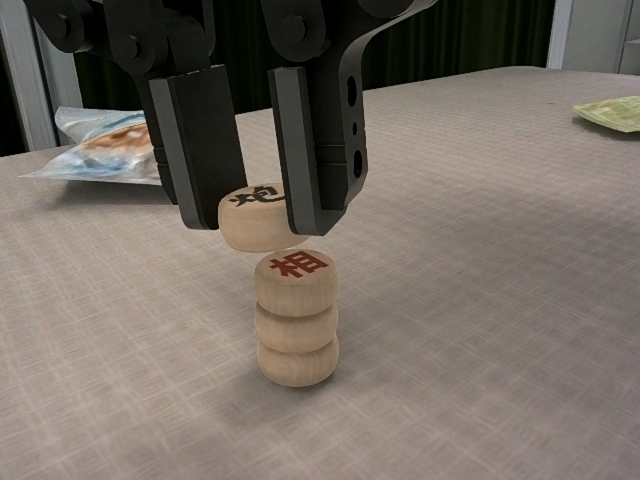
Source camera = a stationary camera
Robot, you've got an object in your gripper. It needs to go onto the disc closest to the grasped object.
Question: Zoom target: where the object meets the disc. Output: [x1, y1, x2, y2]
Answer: [130, 170, 360, 400]
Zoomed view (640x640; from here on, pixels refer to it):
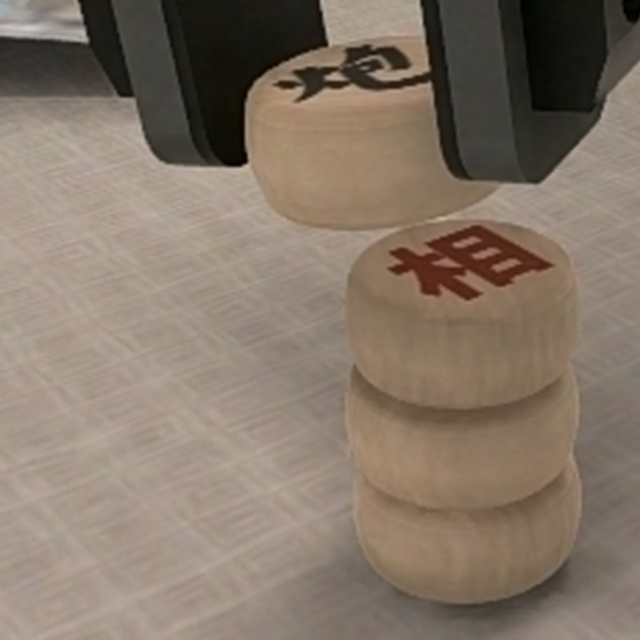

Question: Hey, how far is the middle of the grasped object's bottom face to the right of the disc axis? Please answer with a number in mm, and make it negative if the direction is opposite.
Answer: -6.2

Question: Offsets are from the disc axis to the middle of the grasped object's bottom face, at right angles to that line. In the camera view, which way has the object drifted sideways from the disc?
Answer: To the left
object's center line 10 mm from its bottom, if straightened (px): (386, 79)
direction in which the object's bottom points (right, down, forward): [0.11, 0.92, 0.39]
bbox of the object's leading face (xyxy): [264, 135, 519, 236]
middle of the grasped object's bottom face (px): (392, 182)
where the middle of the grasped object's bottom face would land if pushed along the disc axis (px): (400, 321)

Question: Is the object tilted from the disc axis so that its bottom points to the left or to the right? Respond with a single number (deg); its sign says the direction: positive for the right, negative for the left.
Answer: 5.4

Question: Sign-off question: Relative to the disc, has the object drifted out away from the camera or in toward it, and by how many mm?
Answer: In toward the camera, 11.6 mm
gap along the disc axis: 14.5 mm
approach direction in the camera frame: [0.02, 0.91, 0.42]
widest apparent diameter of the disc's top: 227 px
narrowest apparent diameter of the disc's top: 102 px
